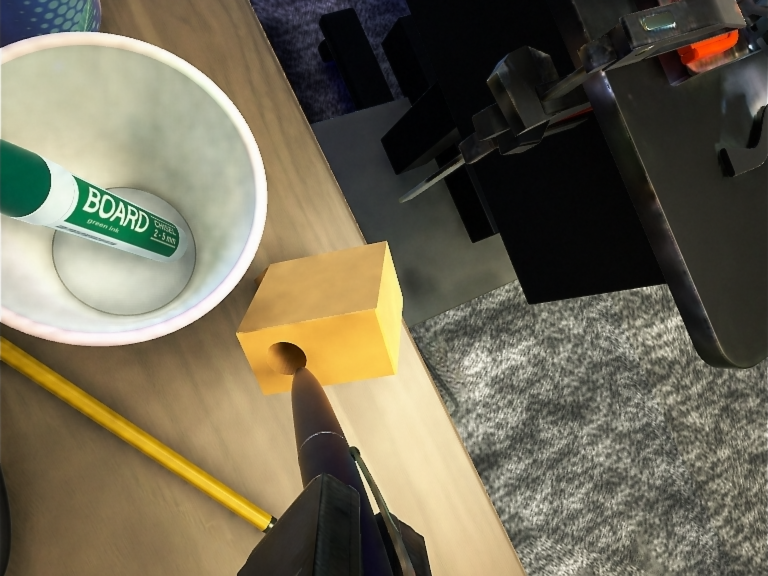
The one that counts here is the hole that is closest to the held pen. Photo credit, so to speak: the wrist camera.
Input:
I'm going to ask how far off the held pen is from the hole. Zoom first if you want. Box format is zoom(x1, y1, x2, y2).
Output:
zoom(220, 330, 370, 480)
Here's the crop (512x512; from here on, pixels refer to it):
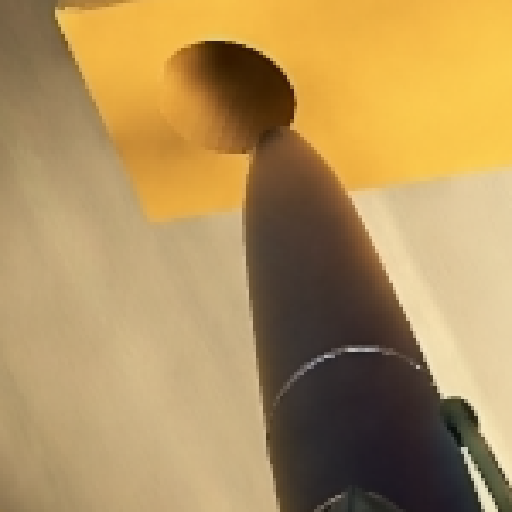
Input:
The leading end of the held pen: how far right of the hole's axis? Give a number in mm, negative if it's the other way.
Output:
7
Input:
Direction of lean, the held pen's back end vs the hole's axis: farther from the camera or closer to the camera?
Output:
closer
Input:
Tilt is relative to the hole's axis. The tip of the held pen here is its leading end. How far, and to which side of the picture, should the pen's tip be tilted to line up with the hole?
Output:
7° to the right
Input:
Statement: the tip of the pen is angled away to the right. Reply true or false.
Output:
false
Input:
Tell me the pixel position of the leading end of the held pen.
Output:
[280, 153]
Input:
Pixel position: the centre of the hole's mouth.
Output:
[225, 98]
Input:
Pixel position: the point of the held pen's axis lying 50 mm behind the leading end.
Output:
[327, 322]
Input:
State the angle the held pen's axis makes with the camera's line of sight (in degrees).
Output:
14°
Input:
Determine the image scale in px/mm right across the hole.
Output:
10.4
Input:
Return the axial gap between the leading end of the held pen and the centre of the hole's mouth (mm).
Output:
7 mm
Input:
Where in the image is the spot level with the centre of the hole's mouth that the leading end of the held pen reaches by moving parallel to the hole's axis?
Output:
[294, 105]
